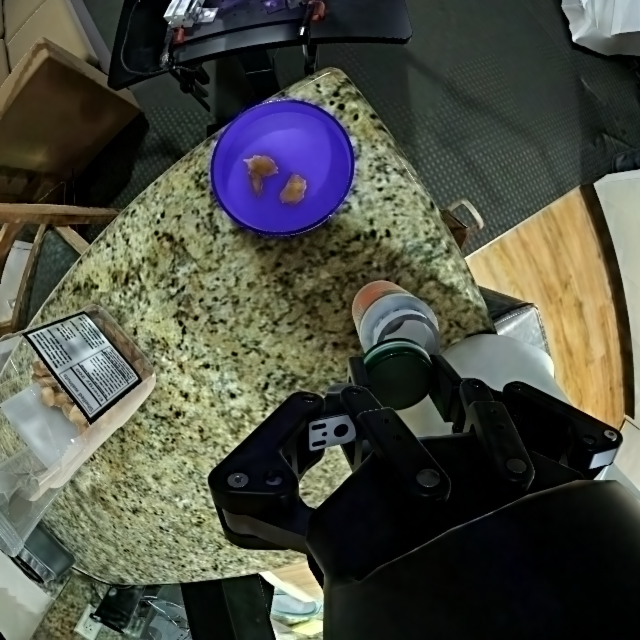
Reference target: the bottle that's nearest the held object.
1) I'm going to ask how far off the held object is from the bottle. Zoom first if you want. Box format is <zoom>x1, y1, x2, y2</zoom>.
<zoom>300, 250, 480, 430</zoom>
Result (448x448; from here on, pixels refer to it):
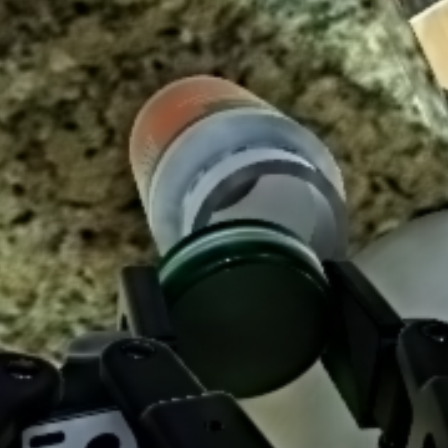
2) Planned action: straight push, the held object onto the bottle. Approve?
No. Swing the held object's tail end 14° toward the top of the picture, pivoting on its leading end. Shift the held object 9 mm right and 10 mm toward the top of the picture. Then slide it straight on.
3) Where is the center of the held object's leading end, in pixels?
(234, 295)
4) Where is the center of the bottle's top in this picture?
(271, 240)
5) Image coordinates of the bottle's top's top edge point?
(278, 158)
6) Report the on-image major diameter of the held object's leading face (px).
179
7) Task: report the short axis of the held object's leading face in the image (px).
141
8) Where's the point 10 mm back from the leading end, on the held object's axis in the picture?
(242, 323)
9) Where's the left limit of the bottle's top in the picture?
(189, 241)
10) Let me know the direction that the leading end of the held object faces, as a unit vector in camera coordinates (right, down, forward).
[0.02, -0.46, 0.89]
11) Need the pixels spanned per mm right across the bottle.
4.2
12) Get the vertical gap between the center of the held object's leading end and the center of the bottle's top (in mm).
7
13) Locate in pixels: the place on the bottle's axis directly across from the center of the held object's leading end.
(279, 251)
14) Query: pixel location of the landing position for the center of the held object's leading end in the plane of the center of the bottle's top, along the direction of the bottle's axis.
(229, 283)
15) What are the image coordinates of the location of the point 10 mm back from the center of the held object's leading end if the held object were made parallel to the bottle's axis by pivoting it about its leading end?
(243, 313)
